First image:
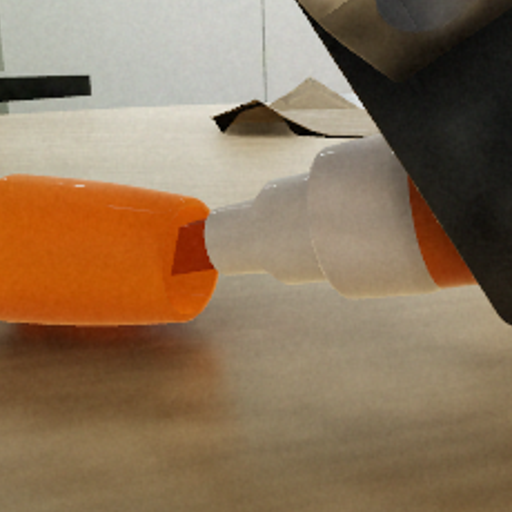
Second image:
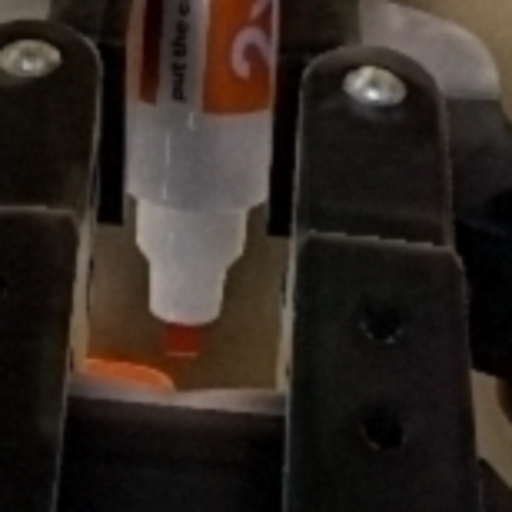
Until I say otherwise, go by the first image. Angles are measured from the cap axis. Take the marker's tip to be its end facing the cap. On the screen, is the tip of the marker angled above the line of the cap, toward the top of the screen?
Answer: No
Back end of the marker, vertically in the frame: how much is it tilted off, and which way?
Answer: 11.2°, up
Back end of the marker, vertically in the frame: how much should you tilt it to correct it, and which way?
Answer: 11.2°, down
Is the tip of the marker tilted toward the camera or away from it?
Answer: away
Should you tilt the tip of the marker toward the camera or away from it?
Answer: toward
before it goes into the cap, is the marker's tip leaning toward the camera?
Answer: no
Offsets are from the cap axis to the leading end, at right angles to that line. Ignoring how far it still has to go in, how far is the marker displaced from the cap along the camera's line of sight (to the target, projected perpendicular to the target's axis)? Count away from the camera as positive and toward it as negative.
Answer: -8.4 mm
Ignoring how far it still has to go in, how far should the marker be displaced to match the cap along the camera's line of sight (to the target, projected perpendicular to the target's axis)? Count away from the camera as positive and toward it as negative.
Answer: +8.4 mm
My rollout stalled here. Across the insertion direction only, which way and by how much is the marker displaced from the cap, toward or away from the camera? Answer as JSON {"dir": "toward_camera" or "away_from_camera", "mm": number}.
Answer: {"dir": "toward_camera", "mm": 8.4}
